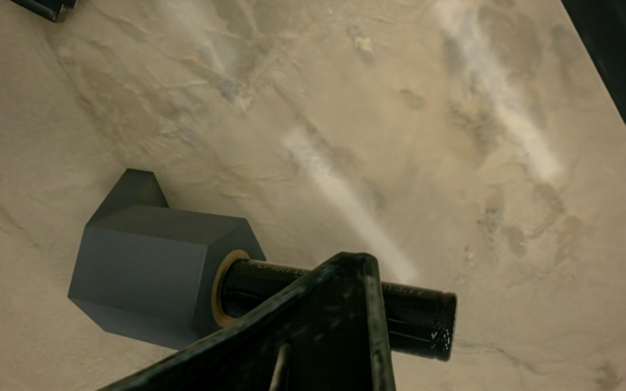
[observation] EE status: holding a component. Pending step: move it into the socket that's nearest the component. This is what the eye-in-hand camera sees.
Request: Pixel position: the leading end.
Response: [232, 286]

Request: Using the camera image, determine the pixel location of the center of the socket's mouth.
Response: [233, 288]

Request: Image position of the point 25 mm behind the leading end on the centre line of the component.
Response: [307, 301]

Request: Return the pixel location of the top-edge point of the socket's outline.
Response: [240, 257]

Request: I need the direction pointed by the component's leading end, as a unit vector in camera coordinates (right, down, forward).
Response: [-0.94, -0.11, 0.33]

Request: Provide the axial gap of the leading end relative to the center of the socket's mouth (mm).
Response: 2.8

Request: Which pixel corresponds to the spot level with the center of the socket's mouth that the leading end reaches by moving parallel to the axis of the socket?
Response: [224, 285]

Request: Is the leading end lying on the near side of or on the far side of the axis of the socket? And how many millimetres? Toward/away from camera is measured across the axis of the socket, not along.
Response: 6.2 mm to the near side

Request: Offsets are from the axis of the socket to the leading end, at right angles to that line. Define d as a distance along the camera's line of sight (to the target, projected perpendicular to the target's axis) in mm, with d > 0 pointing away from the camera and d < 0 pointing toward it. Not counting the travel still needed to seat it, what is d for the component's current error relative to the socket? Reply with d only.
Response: -6.2

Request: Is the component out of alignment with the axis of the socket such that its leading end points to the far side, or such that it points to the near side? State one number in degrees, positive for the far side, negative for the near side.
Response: -3

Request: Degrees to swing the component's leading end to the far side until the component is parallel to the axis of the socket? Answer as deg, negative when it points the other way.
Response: 3

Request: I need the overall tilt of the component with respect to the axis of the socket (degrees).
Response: 3
